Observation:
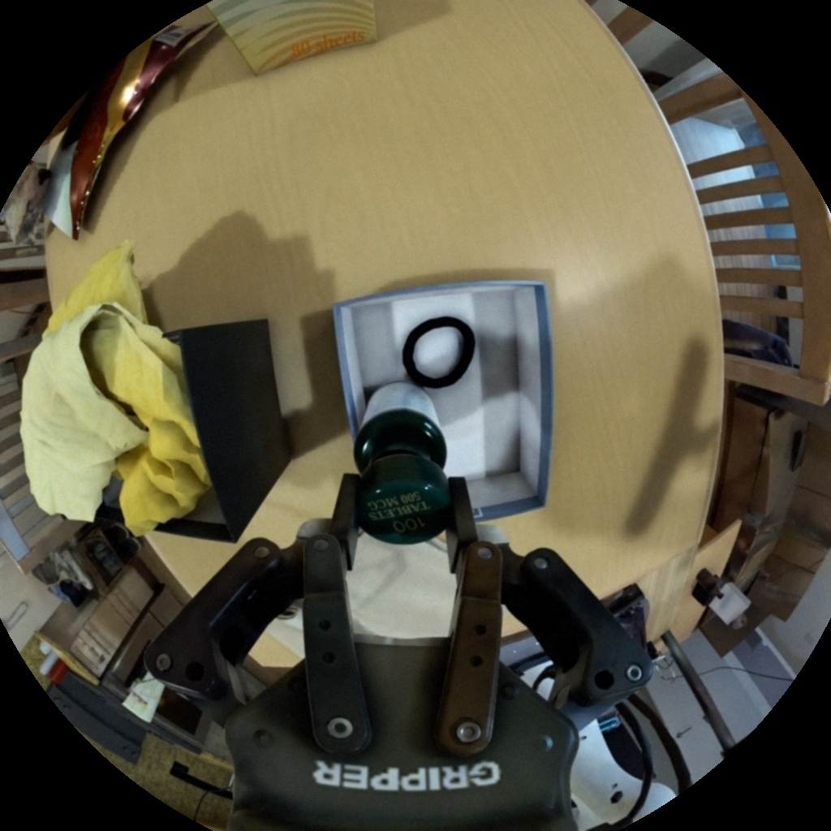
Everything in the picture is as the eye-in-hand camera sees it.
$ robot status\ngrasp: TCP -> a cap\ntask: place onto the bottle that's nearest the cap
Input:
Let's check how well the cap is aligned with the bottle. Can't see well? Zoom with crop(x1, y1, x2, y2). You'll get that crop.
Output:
crop(340, 420, 480, 560)
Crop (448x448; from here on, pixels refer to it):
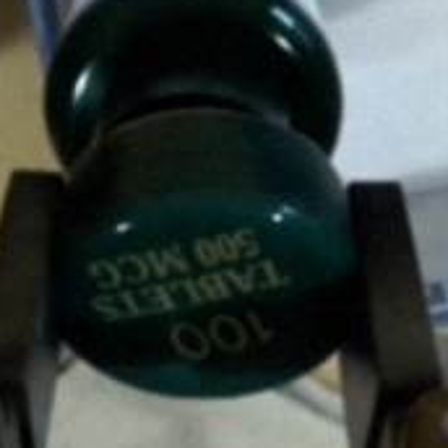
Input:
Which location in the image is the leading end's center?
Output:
(204,217)
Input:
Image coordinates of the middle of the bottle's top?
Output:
(192,190)
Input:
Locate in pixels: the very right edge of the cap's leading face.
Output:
(348,216)
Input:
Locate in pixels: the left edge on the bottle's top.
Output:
(84,188)
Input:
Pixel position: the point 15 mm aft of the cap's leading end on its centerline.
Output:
(204,300)
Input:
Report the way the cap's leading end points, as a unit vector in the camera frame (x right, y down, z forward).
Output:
[-0.03, -0.53, 0.85]
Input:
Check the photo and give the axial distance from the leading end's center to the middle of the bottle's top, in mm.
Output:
8.2 mm
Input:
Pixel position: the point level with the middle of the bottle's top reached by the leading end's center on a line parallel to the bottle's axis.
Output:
(204,188)
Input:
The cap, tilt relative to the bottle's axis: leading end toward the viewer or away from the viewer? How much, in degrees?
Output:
toward, 14°
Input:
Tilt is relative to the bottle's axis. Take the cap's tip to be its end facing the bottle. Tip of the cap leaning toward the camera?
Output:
Yes
